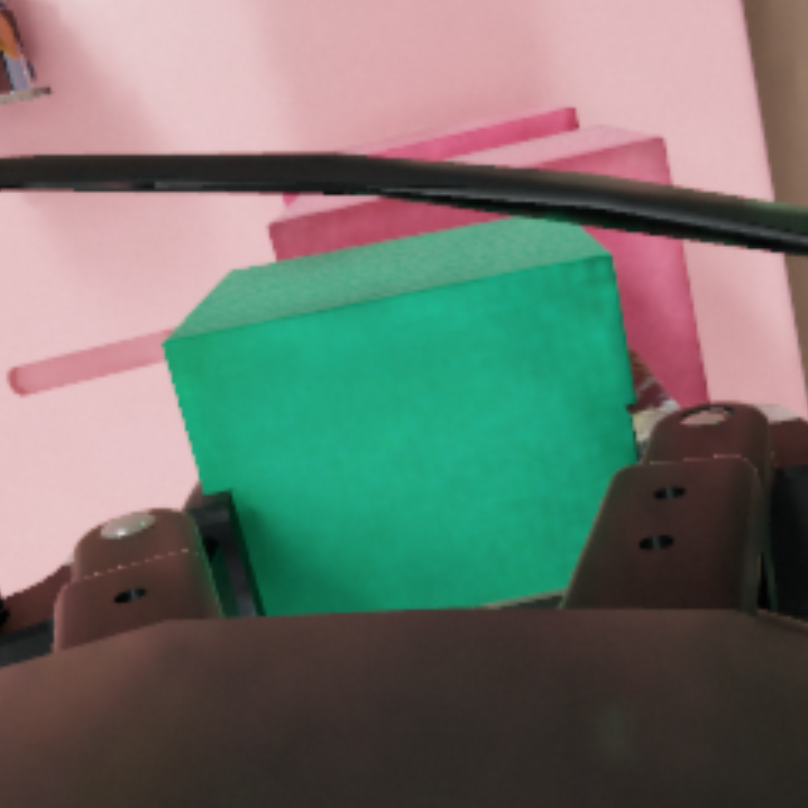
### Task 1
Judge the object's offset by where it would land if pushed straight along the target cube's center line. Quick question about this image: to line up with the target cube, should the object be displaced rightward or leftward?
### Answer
It should be displaced rightward.

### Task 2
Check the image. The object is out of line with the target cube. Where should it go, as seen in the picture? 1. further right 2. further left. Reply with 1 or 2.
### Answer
1

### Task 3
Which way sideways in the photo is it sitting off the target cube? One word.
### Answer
left

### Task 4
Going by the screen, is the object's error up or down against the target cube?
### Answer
The error is down on the screen.

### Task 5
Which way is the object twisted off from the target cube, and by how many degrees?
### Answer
Clockwise, 2°

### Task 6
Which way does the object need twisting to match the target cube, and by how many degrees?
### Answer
Counterclockwise, 2°
